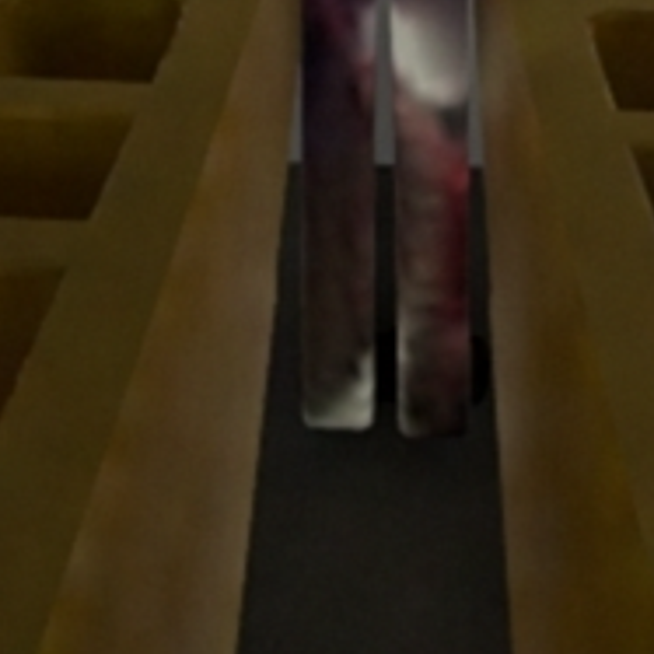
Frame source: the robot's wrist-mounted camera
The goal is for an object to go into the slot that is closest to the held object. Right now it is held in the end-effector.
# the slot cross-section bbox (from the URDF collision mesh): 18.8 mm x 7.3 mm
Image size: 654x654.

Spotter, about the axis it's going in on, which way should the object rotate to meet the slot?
Clockwise

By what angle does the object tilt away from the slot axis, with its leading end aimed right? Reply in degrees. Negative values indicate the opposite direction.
-7.8

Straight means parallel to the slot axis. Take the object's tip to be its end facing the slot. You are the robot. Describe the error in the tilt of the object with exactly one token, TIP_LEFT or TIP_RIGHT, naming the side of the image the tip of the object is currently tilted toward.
TIP_LEFT

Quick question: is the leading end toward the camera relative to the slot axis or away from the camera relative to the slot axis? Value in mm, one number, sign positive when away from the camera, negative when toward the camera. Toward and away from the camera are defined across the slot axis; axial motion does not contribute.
-8.0

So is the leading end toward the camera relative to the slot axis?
Yes

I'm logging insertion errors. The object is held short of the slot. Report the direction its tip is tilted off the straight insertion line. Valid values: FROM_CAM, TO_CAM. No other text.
FROM_CAM

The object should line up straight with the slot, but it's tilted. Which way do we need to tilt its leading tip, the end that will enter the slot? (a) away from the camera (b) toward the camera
b
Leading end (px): (386, 419)
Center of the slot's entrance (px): (391, 365)
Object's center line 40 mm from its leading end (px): (383, 42)
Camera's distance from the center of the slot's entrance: 14.4 cm
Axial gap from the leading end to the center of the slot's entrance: 3.4 mm
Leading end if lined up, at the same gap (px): (386, 337)
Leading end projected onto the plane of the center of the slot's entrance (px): (392, 448)
